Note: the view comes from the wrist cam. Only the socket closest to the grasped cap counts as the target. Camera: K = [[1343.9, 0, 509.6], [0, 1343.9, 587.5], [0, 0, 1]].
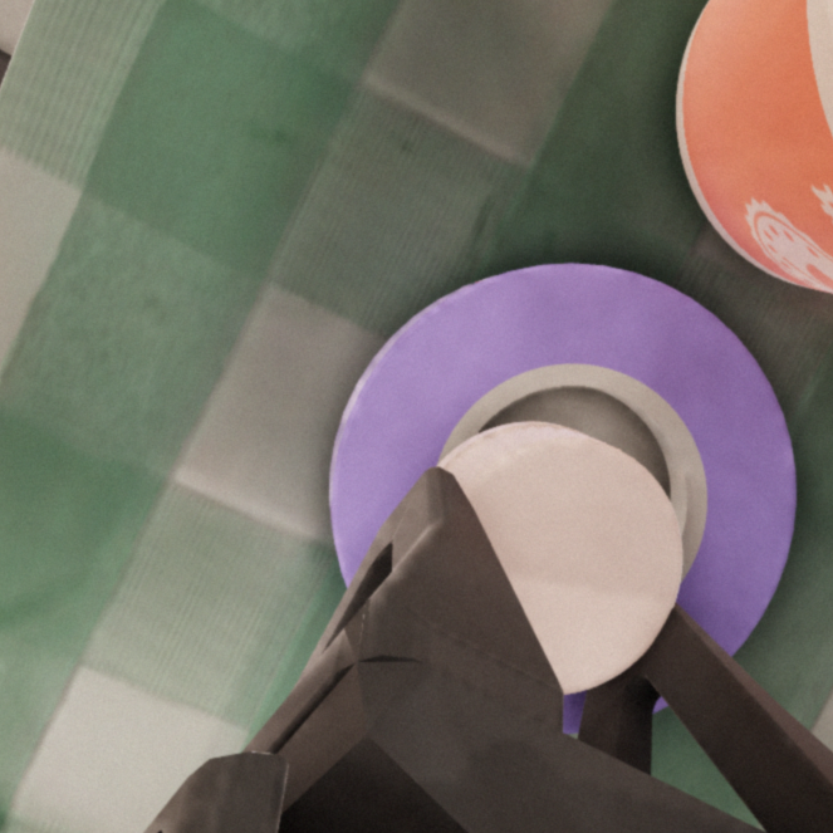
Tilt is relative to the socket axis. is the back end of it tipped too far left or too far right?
right

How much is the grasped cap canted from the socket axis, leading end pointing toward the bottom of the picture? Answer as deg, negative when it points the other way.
-2

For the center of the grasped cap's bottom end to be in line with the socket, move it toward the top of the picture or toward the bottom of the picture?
Up

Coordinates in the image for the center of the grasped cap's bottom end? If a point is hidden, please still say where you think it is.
(526, 548)

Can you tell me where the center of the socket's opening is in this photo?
(570, 506)

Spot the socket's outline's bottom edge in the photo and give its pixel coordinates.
(569, 623)

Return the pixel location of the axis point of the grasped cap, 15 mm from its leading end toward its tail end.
(560, 568)

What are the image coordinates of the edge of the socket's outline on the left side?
(451, 509)

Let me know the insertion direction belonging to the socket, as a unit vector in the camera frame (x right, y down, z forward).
[-0.15, -0.18, 0.97]

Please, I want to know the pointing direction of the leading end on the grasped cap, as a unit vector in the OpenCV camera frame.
[-0.30, -0.22, 0.93]

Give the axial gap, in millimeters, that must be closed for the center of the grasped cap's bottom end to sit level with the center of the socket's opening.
Hard to tell from nearly end-on: roughly 7 to 30 mm. A look from the side would settle it.

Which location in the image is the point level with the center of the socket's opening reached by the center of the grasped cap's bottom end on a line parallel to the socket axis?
(510, 533)

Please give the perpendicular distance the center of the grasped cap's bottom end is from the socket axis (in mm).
11 mm

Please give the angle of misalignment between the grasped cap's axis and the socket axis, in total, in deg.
9°
